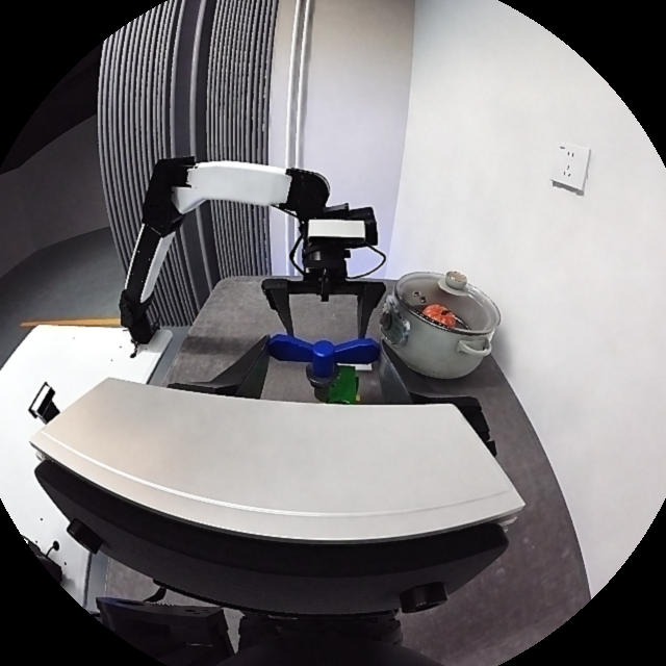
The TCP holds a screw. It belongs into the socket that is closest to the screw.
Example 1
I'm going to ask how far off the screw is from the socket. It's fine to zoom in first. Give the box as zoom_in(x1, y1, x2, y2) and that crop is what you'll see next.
zoom_in(250, 350, 360, 460)
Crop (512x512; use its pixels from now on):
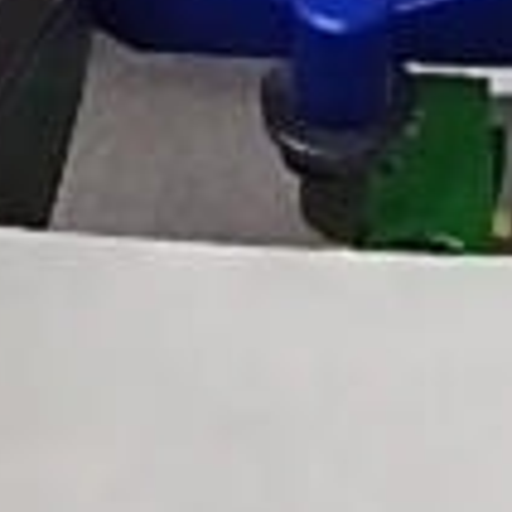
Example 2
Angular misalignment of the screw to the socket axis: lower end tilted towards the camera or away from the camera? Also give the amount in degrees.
1.1° away
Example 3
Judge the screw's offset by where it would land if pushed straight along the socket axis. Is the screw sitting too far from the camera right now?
Yes
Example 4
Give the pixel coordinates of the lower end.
[334, 212]
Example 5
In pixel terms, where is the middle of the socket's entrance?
[427, 281]
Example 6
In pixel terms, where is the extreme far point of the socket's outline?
[430, 236]
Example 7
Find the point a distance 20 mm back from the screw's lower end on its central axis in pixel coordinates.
[338, 138]
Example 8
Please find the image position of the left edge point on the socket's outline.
[370, 276]
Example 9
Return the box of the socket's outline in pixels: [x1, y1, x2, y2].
[371, 236, 482, 328]
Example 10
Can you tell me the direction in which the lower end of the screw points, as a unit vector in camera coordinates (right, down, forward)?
[-0.06, 0.76, 0.64]
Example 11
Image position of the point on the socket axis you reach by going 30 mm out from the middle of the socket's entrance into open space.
[443, 177]
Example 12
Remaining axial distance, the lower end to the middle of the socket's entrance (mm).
15.6 mm
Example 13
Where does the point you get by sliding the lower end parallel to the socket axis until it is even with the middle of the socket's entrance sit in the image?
[332, 264]
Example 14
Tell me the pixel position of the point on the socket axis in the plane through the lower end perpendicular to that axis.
[435, 230]
